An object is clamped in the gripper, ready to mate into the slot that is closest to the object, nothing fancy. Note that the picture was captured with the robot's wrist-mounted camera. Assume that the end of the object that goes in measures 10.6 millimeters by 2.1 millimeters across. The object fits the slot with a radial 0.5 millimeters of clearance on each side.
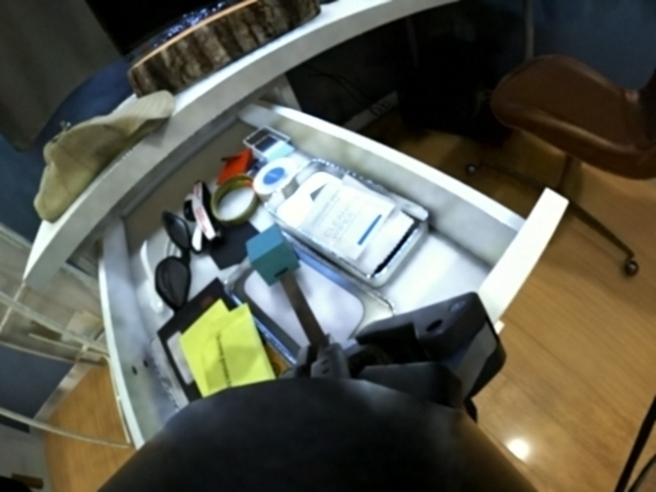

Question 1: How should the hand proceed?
Swing the object's tail end 5° left and 24° to the near side, pivoting on its leading end. Shift the object 2.2 mm left and 3.2 mm to the far side. Then guide it straight in.
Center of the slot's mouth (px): (281, 272)
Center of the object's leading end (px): (285, 274)
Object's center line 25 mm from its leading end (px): (298, 301)
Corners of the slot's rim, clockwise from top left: (273, 275), (286, 267), (288, 269), (275, 278)
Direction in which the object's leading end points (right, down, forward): [-0.45, -0.69, 0.57]
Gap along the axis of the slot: 9.4 mm
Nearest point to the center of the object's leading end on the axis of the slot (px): (283, 279)
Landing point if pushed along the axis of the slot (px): (282, 268)
